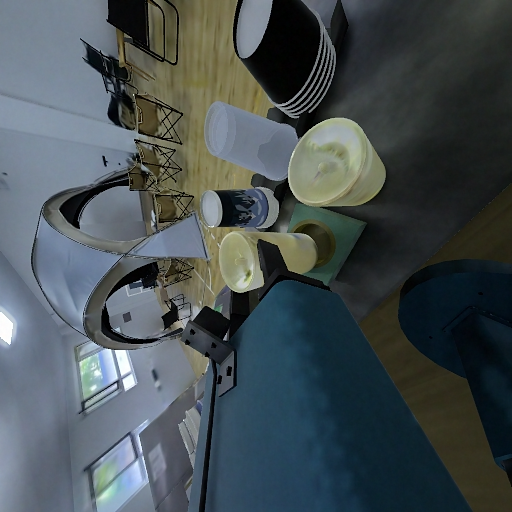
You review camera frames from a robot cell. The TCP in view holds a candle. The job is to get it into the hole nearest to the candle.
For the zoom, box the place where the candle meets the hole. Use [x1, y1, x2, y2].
[200, 140, 370, 310]
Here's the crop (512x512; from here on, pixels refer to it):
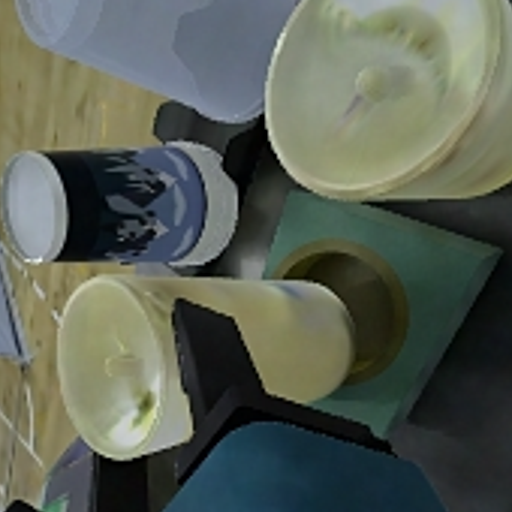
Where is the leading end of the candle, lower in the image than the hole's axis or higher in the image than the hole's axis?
Lower
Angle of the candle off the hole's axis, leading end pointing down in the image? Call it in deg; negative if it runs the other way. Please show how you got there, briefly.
Leading end at (298, 341)
50 mm back along its center line: (249, 348)
If it were straight, that would be at (253, 362)
The difference has a component of 13.9 px up in the image
At about 1.87 px/mm, that's 13.9 / 1.87 = 7.4 mm
Its rear end leans asin(7.4 / 50) = 9° that way, so its leading end points down in the image
Final answer: 9
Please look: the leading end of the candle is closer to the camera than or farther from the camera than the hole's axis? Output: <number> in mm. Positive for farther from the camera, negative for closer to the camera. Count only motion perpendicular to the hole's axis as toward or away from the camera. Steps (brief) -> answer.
Leading end at (298, 341), hole at (328, 314)
Gap along the axis ≈ 8.2 mm
Pushed straight in, it lands at (305, 338)
Its miss has a component of 31.0 px farther from the camera
Scale that way ≈ 1.51 px/mm
Offset = 31.0 / 1.51 = 20.5 mm
Final answer: 20.5
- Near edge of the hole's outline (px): (388, 288)
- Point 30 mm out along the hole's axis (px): (304, 324)
